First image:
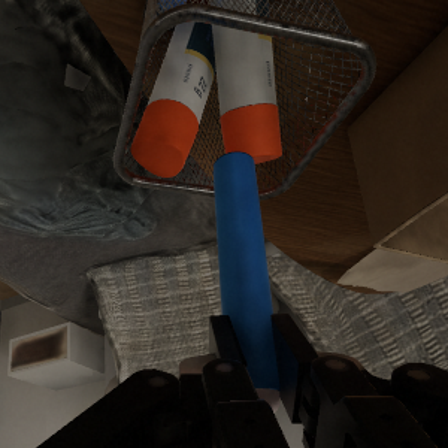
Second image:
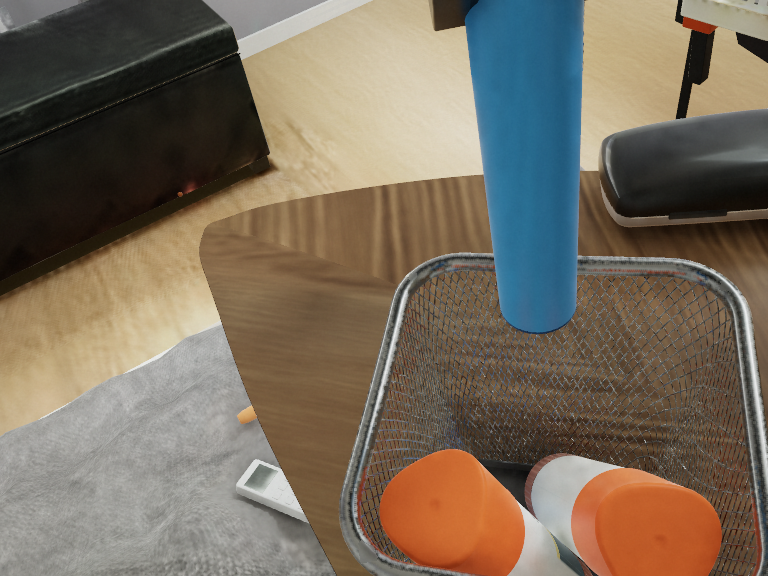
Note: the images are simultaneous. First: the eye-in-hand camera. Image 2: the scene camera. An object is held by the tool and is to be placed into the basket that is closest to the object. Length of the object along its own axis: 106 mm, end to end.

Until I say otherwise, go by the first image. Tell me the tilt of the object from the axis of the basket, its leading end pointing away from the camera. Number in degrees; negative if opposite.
2
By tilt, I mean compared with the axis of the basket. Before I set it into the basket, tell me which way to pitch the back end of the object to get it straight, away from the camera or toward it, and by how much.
Away from the camera by 2°
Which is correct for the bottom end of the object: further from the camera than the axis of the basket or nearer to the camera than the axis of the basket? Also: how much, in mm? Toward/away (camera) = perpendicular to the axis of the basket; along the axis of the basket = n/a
9 mm nearer
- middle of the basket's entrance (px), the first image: [229, 128]
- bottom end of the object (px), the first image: [233, 166]
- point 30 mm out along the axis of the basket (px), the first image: [235, 182]
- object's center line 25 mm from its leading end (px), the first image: [238, 215]
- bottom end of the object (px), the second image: [537, 304]
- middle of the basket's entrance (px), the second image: [552, 399]
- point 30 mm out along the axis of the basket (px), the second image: [553, 329]
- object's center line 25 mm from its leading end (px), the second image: [533, 226]
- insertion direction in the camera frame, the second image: [0.17, 0.64, 0.75]
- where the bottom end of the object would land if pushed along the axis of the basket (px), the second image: [538, 372]
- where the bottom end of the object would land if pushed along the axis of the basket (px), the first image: [228, 114]
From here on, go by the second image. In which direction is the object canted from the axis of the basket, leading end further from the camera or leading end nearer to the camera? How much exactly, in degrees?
1° nearer
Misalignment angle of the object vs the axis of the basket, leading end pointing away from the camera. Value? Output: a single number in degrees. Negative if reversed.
-1
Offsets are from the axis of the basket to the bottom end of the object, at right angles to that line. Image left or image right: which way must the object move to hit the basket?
Image right
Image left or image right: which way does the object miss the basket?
Image left
